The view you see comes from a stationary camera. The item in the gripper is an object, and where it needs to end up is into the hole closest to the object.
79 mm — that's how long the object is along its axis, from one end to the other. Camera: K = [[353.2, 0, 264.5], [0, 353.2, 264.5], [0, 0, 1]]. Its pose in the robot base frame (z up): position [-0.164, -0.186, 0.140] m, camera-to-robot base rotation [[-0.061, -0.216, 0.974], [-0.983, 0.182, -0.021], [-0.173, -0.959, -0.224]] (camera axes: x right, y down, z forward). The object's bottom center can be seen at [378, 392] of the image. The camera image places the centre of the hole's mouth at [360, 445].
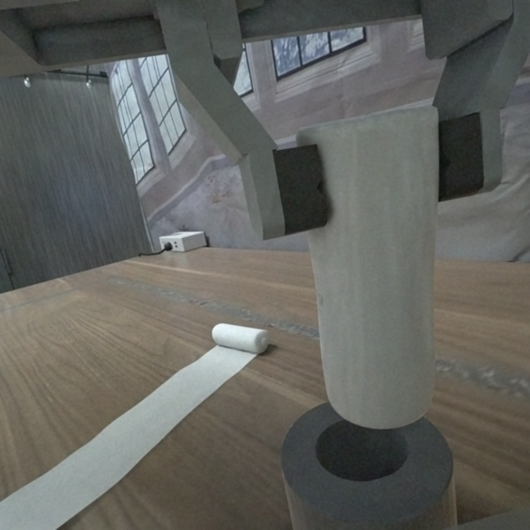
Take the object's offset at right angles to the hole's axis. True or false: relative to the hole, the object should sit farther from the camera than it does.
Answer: True

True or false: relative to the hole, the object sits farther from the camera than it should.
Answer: False

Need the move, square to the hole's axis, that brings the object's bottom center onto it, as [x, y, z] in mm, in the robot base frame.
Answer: [11.3, 5.0, 0.0]

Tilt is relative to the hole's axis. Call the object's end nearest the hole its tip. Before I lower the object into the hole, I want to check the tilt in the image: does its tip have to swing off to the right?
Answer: Yes

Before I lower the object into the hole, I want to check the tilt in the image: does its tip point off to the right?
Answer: No

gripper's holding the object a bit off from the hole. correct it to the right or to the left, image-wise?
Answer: to the left

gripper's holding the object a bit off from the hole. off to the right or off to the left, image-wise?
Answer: to the right

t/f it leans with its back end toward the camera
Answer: true

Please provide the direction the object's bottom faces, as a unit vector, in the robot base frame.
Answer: [0.15, 0.00, -0.99]

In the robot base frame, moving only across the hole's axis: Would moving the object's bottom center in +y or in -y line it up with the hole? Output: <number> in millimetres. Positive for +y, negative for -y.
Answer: 5.0

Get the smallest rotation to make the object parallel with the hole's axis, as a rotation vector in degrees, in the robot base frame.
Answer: [0, 9, 0]
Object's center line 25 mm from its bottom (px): [374, 322]
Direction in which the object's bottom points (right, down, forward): [0.16, 0.92, 0.37]
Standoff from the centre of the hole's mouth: 27.8 mm
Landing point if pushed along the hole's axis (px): [387, 467]
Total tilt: 9°
